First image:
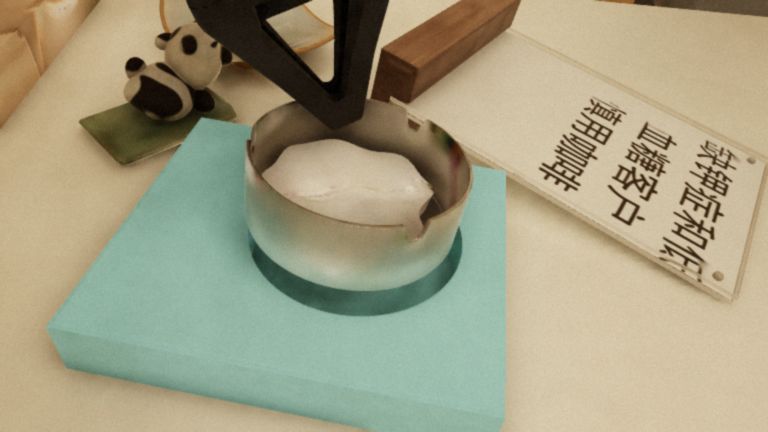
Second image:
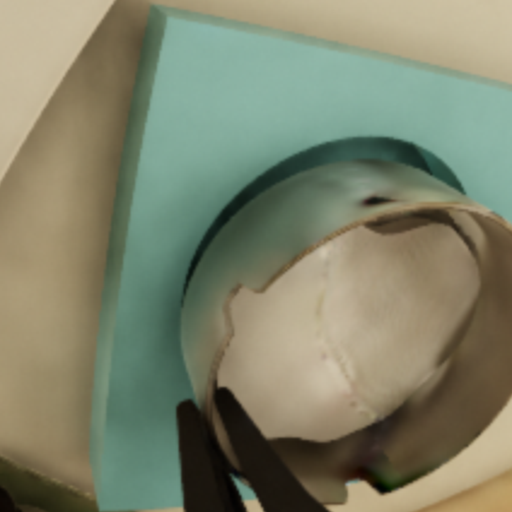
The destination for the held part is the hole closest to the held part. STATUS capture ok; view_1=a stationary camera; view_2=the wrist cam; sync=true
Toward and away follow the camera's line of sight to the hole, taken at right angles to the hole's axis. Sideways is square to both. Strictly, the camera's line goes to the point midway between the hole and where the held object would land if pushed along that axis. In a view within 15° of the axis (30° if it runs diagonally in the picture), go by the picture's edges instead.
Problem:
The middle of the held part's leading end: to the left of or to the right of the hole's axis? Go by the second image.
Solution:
left
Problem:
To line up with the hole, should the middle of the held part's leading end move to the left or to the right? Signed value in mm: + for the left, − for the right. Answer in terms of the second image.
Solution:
-3.8
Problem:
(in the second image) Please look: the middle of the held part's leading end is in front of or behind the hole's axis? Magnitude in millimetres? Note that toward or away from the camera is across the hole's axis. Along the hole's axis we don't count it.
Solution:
behind, 0.6 mm
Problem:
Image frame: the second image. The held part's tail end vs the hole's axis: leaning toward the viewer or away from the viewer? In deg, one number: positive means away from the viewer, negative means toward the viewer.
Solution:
-5
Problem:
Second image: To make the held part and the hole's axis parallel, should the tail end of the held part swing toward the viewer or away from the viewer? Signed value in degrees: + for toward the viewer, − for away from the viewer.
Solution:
-5
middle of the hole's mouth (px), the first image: (357, 230)
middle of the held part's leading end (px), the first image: (351, 215)
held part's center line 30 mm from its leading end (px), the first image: (362, 152)
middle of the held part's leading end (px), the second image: (340, 309)
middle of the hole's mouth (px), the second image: (342, 288)
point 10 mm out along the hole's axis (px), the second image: (360, 310)
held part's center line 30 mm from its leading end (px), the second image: (395, 377)
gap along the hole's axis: 5.0 mm
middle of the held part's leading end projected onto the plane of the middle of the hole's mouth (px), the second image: (331, 299)
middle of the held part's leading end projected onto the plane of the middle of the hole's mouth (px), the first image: (350, 224)
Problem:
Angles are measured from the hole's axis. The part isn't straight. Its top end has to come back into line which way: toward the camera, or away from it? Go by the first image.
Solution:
toward
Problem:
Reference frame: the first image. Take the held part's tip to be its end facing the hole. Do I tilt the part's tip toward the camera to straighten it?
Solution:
No.
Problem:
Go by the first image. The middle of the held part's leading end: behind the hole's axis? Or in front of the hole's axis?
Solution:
behind
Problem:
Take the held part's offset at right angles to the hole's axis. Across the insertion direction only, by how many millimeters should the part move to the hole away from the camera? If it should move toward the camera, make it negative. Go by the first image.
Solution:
-2.6 mm
